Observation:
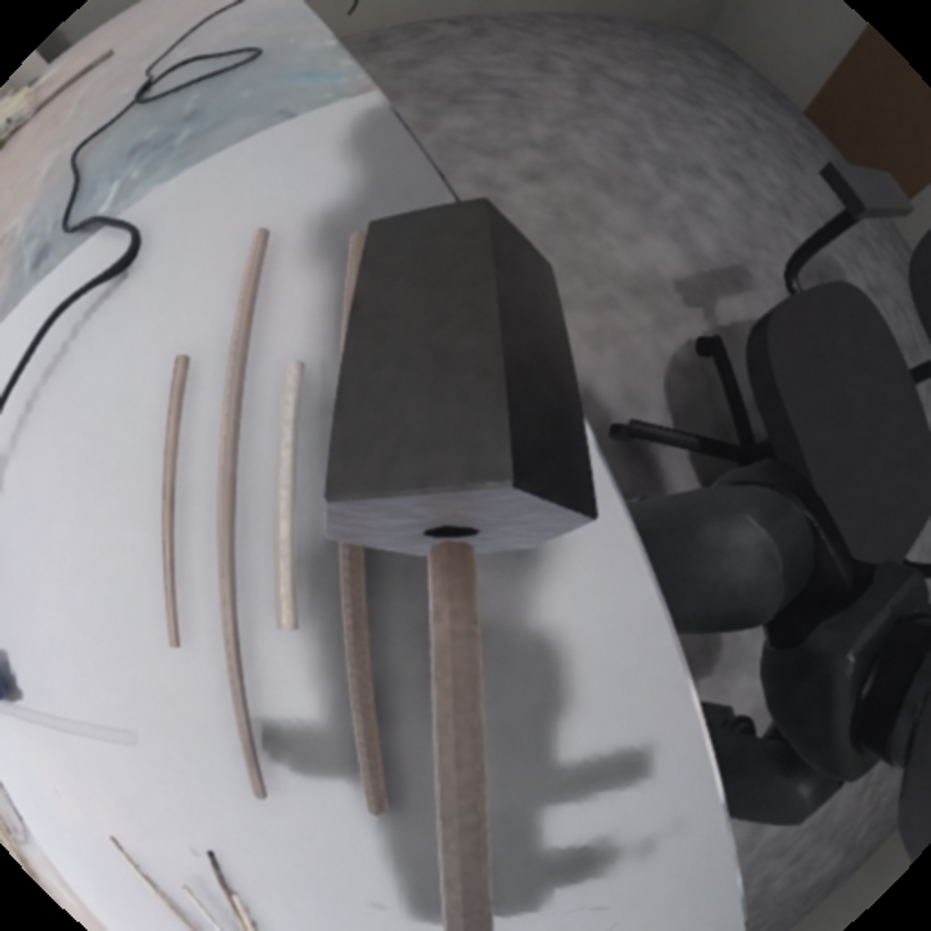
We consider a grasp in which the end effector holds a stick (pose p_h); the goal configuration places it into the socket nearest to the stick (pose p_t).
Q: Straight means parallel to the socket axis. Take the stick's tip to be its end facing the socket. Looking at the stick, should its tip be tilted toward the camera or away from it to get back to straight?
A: toward
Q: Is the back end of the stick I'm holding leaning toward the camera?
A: Yes.
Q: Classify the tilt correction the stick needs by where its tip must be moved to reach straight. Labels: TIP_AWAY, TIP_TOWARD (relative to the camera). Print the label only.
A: TIP_TOWARD
